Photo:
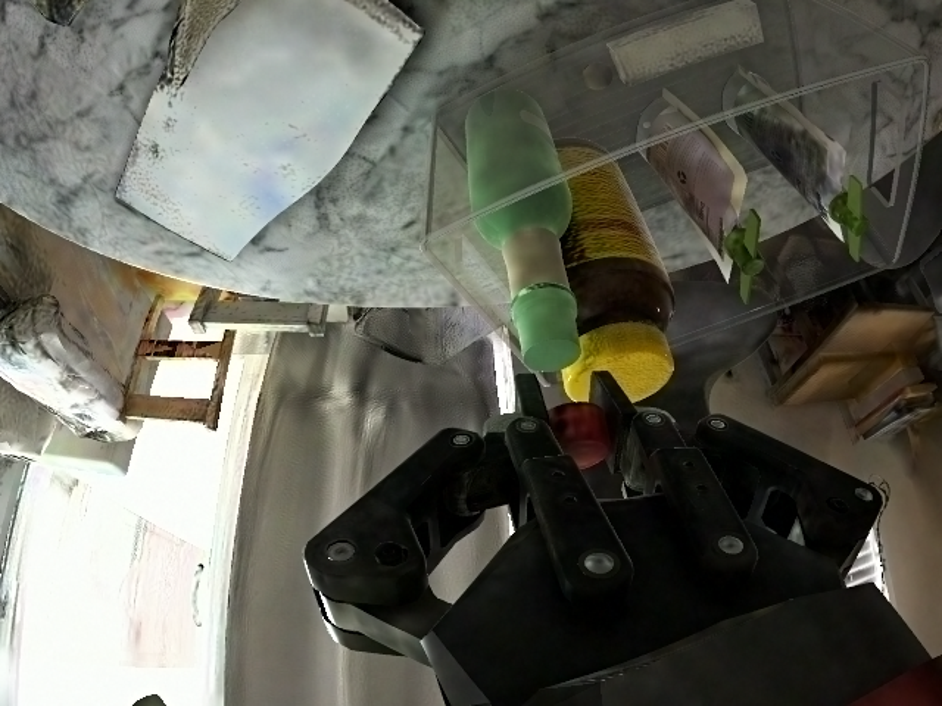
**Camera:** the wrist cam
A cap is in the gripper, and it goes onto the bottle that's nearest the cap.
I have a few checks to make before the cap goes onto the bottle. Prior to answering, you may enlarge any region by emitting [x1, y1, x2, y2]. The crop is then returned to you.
[480, 340, 660, 520]
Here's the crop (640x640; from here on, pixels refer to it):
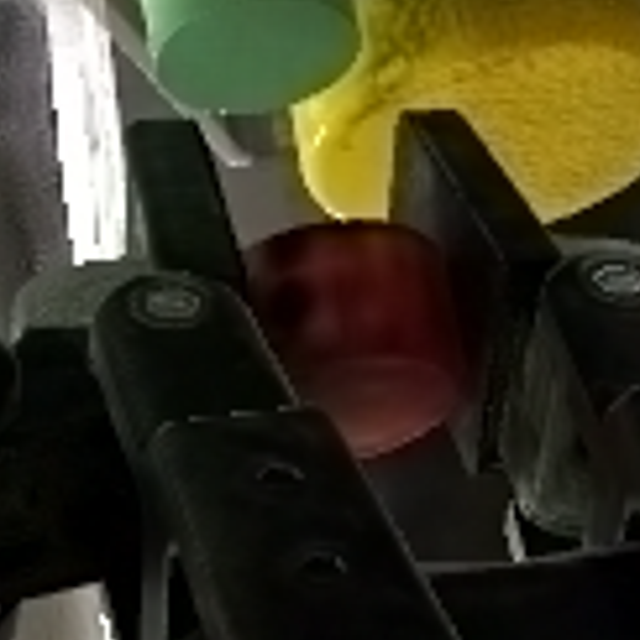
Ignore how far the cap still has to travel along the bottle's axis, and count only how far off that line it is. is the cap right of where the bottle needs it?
yes
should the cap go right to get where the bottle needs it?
no
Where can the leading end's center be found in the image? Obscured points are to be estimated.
[321, 288]
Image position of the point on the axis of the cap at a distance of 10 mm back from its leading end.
[337, 380]
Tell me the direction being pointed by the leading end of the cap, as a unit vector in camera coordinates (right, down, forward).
[-0.04, -0.76, 0.64]
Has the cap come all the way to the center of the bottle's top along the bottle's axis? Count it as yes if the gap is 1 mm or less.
No
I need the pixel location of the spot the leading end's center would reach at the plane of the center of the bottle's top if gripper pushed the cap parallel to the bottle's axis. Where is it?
[280, 56]
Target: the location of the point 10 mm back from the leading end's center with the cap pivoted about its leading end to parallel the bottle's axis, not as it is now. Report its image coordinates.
[336, 384]
